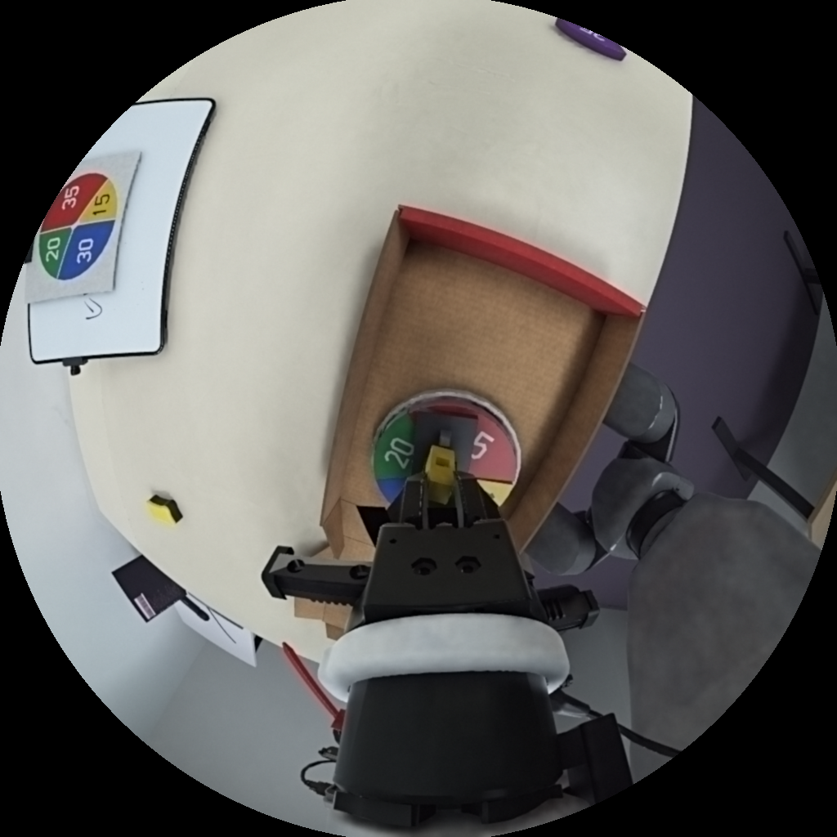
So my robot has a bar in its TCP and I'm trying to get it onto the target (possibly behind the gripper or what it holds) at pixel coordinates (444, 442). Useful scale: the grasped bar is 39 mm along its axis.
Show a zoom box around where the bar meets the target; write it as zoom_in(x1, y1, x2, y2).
zoom_in(400, 410, 500, 510)
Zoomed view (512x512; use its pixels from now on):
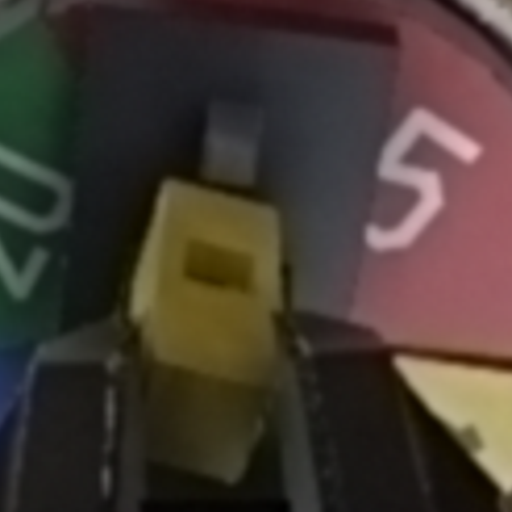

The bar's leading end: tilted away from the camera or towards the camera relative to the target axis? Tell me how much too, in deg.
Away, 1 deg

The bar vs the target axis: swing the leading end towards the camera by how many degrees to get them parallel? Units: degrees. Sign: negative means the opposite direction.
1

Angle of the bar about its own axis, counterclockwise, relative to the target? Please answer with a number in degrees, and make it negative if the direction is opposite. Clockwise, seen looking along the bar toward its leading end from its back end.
-9

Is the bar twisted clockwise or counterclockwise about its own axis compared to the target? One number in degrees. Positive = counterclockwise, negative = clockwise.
-9

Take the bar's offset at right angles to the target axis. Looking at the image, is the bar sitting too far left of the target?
Yes

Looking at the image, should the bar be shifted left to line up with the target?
No

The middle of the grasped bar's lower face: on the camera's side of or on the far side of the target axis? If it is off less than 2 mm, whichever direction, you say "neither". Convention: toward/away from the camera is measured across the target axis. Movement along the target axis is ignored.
Far side

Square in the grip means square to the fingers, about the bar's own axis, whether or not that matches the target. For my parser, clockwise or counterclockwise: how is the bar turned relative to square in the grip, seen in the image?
clockwise

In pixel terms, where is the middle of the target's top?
(229, 165)

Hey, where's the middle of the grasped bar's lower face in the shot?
(205, 242)

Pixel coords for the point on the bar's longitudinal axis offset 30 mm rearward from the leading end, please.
(199, 375)

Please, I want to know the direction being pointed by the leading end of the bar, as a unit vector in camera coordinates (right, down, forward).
[0.09, -0.35, 0.93]

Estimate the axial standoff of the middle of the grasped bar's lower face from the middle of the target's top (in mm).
2.9 mm

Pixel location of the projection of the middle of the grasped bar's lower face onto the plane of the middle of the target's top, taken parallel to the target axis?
(206, 231)

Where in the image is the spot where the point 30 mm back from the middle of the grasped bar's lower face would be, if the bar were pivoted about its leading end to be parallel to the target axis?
(189, 376)
